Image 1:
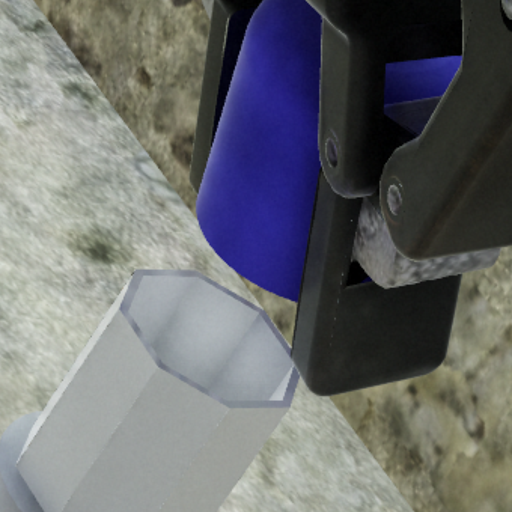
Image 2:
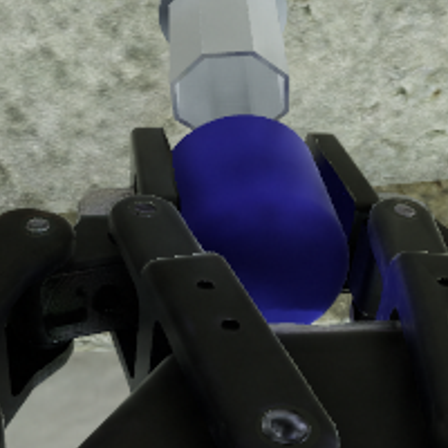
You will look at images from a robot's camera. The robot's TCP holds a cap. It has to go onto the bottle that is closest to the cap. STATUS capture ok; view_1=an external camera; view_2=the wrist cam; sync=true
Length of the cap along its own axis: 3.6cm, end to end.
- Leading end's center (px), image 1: (319, 229)
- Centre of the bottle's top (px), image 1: (213, 337)
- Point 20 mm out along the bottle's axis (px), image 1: (280, 237)
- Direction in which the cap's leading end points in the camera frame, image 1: [-0.28, 0.76, 0.59]
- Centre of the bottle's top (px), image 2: (230, 98)
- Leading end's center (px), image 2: (238, 185)
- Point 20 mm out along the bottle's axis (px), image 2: (235, 159)
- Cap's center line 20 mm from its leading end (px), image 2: (252, 239)
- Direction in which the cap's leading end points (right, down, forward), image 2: [-0.02, -0.56, 0.83]
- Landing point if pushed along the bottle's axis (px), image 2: (232, 119)
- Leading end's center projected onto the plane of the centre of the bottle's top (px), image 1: (248, 336)

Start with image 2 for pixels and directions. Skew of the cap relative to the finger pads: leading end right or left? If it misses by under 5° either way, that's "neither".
neither

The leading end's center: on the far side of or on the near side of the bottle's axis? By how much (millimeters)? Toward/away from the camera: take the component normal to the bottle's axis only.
Far side, 7 mm

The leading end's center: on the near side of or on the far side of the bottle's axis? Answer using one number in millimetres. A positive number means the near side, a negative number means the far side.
-7

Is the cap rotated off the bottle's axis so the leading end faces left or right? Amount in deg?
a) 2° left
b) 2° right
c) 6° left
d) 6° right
c

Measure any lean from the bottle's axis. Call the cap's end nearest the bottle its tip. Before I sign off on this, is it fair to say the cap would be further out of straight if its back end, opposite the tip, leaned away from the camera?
No

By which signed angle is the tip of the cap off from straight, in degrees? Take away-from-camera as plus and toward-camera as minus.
+15°

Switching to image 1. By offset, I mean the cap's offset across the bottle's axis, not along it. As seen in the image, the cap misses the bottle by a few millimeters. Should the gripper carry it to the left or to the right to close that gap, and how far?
To the left, 4 mm
